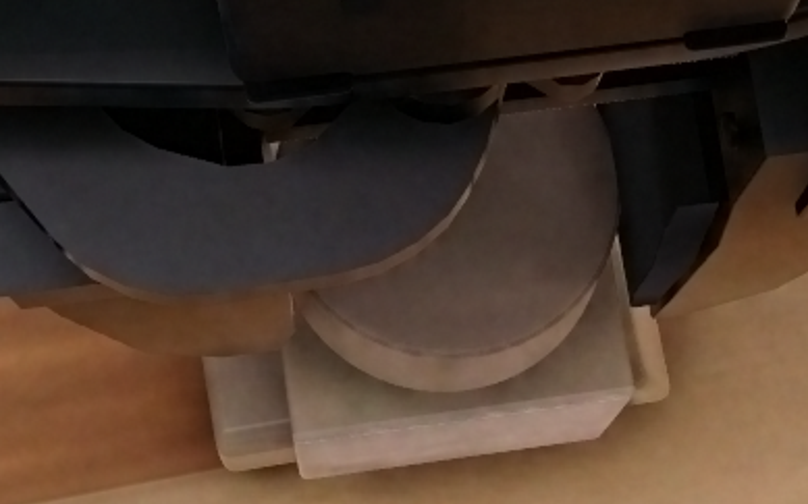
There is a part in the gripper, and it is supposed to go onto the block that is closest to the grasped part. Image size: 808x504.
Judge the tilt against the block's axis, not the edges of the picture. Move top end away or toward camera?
away
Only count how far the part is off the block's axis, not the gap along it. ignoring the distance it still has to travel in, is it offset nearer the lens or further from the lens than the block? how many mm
further from the lens, 1 mm
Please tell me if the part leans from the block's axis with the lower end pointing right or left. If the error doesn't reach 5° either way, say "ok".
ok
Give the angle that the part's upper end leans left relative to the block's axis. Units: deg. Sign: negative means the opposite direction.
-1
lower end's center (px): [441, 235]
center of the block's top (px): [440, 253]
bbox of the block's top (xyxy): [245, 71, 638, 445]
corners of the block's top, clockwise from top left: [245, 112], [582, 71], [638, 396], [291, 445]
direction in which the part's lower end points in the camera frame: [-0.09, 0.17, 0.98]
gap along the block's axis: 3 mm
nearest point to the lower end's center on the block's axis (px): [441, 242]
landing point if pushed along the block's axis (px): [441, 246]
